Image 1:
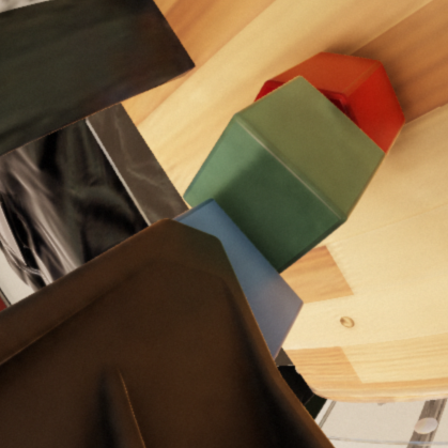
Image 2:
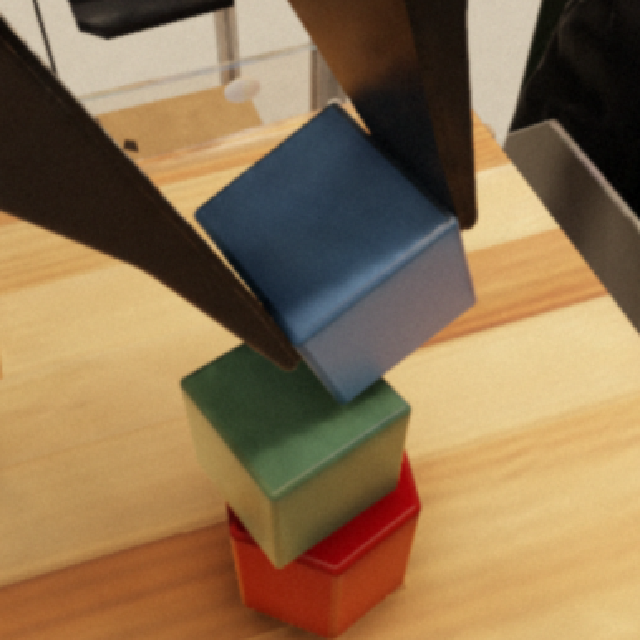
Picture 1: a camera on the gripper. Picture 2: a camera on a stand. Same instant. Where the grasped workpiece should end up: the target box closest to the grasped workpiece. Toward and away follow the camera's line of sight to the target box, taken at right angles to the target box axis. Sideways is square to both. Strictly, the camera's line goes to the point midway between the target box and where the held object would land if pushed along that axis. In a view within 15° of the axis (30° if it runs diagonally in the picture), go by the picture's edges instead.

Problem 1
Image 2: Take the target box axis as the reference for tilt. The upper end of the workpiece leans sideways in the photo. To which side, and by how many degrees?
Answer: Left, 15.3°
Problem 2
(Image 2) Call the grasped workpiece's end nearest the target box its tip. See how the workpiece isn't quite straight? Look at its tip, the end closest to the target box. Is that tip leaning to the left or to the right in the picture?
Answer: Right
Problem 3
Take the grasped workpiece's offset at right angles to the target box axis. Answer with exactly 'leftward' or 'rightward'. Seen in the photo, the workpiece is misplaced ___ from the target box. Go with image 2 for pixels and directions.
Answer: rightward
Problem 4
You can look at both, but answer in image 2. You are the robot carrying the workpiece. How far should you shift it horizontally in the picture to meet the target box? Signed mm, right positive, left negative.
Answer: -10.6 mm
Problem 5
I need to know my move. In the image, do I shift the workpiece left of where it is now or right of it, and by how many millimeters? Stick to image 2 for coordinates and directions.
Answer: Left of it, 10.6 mm
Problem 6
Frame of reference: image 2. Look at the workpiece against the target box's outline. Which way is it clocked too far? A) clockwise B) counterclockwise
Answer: A
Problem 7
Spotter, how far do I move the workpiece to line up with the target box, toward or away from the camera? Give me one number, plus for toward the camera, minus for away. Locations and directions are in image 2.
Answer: +16.3 mm
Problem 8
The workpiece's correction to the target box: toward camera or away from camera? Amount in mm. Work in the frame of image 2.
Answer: Toward camera, 16.3 mm.
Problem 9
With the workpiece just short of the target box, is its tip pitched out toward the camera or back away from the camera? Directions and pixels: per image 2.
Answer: Back away from the camera
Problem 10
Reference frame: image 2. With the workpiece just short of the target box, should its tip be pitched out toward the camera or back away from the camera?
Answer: Out toward the camera
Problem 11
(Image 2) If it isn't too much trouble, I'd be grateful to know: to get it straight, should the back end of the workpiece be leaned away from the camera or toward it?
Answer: Away
